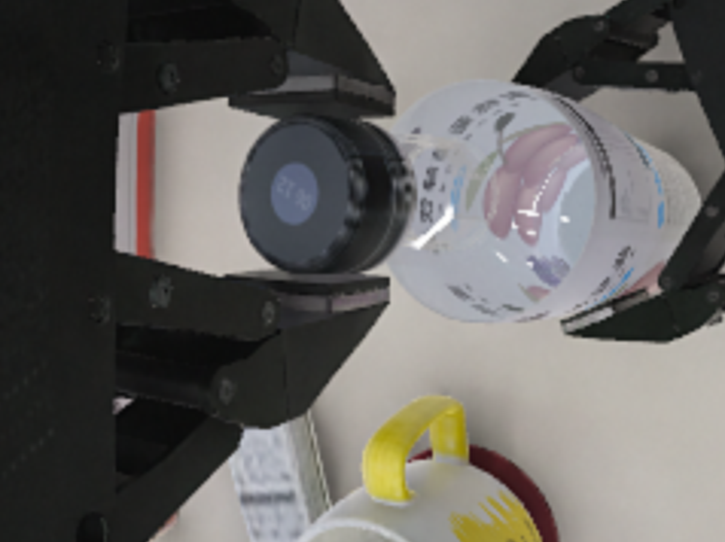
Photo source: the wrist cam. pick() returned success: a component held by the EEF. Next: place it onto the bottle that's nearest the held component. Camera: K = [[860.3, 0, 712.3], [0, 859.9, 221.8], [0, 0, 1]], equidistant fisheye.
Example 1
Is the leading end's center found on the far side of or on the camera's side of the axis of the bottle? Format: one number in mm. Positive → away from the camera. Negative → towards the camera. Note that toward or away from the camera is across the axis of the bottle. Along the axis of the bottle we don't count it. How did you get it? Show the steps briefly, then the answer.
Leading end at (352, 196), bottle at (404, 189)
Gap along the axis ≈ 14.1 mm
Pushed straight on, it lands at (386, 200)
Its miss has a component of 16.8 px away from the camera
Scale that way ≈ 3.85 px/mm
Offset = 16.8 / 3.85 = 4.4 mm
Answer: 4.4

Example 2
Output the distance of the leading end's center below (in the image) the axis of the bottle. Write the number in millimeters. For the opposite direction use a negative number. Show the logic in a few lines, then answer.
Leading end at (352, 196), bottle at (404, 189)
Gap along the axis ≈ 14.1 mm
Pushed straight on, it lands at (386, 200)
Its miss has a component of 13.3 px down in the image
Scale that way ≈ 4.56 px/mm
Offset = 13.3 / 4.56 = 2.9 mm
Answer: 2.9

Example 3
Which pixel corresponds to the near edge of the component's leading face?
(417, 204)

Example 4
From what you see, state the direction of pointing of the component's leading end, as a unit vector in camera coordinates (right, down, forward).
[0.16, 0.01, 0.99]

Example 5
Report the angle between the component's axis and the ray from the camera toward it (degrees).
33

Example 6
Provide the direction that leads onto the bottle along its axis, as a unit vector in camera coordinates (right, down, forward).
[0.16, 0.03, 0.99]
